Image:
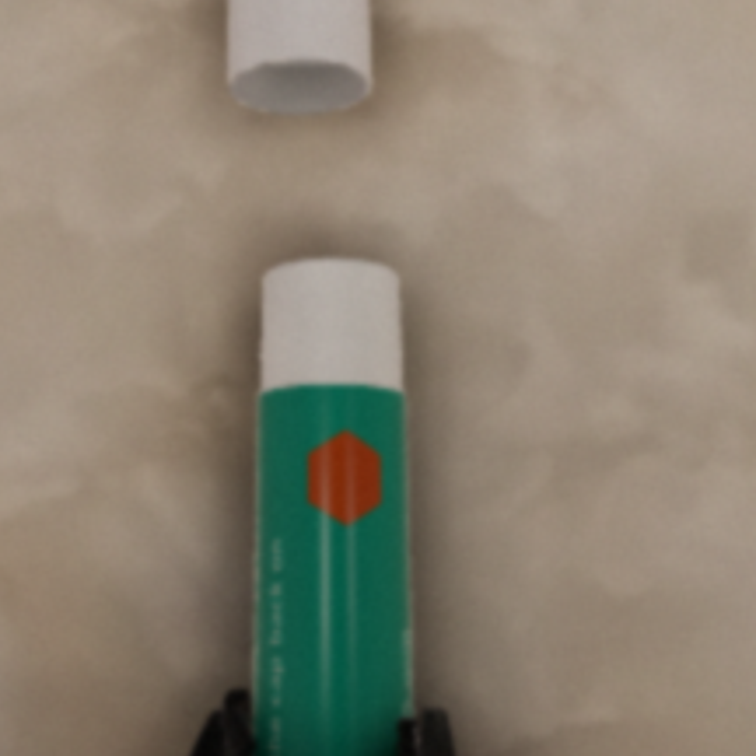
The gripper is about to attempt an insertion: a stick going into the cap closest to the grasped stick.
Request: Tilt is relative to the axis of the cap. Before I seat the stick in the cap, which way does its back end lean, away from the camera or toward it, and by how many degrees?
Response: Toward the camera, by 4 degrees.

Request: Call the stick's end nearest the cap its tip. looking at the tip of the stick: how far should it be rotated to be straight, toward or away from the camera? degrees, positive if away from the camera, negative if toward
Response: -4°

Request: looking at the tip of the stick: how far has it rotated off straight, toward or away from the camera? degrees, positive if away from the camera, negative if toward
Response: +4°

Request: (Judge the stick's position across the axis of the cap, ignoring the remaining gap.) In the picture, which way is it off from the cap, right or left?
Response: right
